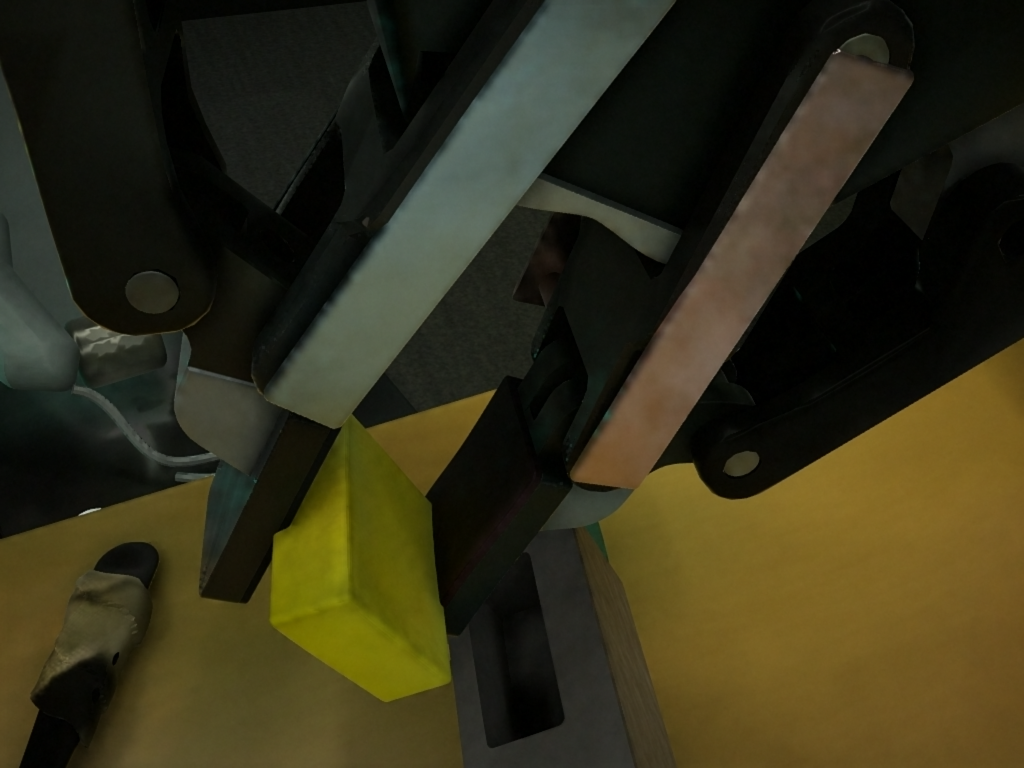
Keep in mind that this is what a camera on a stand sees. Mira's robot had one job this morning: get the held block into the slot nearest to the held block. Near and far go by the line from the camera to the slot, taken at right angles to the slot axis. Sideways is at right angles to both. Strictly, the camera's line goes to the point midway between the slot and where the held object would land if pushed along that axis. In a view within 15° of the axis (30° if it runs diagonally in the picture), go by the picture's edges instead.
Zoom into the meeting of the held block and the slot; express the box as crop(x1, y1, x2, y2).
crop(270, 318, 720, 768)
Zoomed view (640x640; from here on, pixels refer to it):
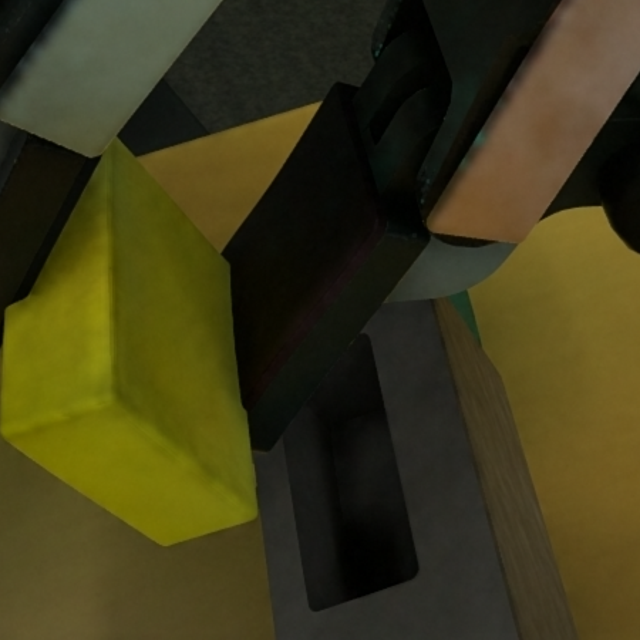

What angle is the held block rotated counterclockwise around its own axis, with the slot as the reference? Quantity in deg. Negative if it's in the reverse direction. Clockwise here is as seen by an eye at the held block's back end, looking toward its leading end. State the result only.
-2.3

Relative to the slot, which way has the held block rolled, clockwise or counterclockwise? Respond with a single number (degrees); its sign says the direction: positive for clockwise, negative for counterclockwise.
+2.3

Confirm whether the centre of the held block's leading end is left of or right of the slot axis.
left

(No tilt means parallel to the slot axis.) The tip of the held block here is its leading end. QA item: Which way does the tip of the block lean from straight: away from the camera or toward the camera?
The tip leans 1.8° away from the camera.

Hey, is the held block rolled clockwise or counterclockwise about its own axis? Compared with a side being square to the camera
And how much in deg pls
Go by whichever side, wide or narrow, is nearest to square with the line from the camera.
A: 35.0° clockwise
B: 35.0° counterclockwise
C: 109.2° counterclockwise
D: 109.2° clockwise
A
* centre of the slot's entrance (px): [340, 462]
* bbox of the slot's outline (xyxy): [272, 327, 421, 617]
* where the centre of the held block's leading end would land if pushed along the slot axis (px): [299, 499]
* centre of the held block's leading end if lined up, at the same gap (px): [248, 363]
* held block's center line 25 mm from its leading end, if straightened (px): [79, 280]
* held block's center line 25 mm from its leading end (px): [79, 287]
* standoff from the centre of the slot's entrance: 24 mm
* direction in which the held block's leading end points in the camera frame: [0.40, 0.60, 0.69]
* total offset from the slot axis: 7 mm
